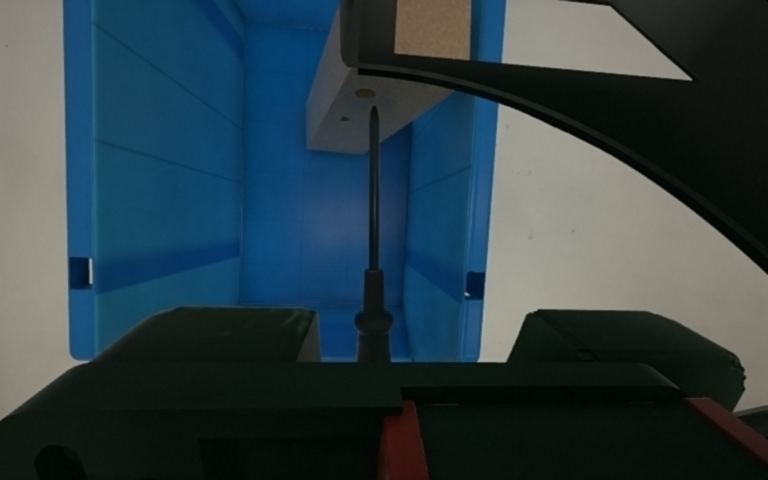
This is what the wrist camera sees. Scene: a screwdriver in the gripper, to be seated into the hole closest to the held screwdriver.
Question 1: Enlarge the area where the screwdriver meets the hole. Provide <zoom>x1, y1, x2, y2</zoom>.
<zoom>320, 70, 440, 190</zoom>
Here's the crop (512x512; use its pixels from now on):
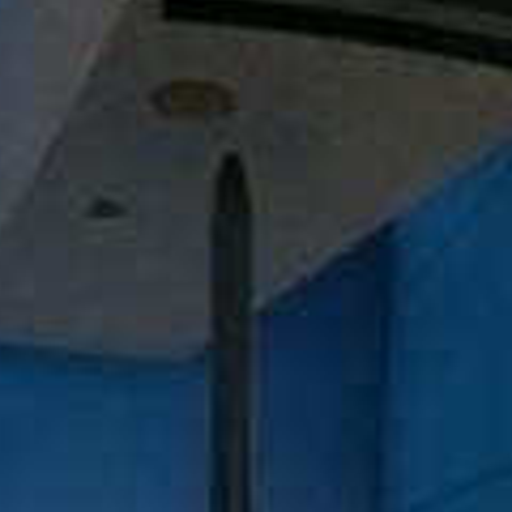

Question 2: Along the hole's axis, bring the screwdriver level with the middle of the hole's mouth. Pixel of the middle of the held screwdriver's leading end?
[232, 109]

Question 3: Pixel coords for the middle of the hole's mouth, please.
[193, 100]

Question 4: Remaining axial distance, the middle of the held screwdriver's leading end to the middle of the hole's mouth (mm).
3.9 mm

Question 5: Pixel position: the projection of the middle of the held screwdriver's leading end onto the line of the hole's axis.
[193, 145]

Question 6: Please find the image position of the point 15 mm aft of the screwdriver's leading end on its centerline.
[231, 322]

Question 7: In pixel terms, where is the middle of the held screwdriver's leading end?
[231, 153]
